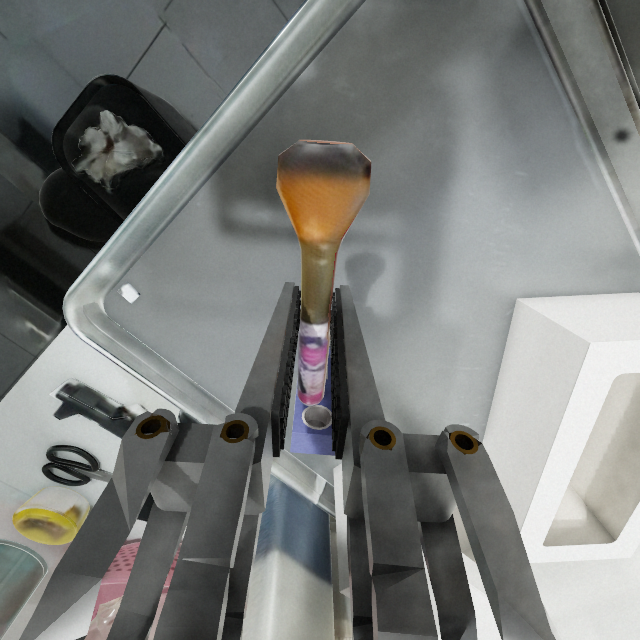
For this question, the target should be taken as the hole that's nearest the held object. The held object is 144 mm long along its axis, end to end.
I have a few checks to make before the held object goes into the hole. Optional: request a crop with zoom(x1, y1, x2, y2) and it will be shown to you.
zoom(260, 290, 420, 450)
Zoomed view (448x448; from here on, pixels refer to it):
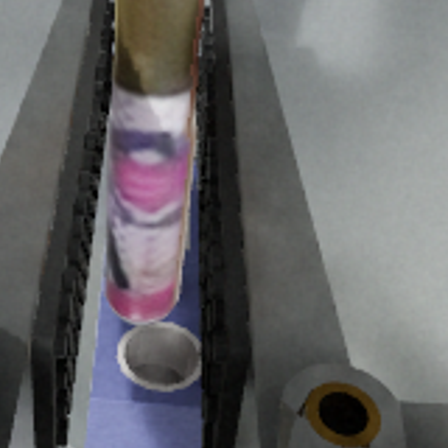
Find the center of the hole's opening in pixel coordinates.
(161, 355)
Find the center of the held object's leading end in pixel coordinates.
(141, 303)
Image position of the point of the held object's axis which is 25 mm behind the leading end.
(145, 236)
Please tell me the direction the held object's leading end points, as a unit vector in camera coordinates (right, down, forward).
[-0.06, 0.73, 0.68]
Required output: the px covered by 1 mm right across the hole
4.0
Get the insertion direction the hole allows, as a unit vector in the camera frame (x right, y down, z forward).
[-0.11, 0.73, 0.67]
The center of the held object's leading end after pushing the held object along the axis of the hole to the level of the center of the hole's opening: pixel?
(131, 362)
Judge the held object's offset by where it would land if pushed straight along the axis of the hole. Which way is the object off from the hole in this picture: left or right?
left
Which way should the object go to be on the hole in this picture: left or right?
right
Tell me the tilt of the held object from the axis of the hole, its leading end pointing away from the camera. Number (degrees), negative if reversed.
1
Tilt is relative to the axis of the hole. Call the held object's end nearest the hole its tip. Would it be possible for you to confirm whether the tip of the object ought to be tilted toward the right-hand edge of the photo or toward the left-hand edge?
It ought to be tilted toward the left-hand edge.
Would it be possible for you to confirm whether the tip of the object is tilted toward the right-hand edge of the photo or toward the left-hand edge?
It is tilted toward the right-hand edge.
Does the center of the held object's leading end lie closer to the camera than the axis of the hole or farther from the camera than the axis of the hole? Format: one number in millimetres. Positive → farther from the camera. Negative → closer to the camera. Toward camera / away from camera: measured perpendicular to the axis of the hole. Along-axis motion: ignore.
-3.4
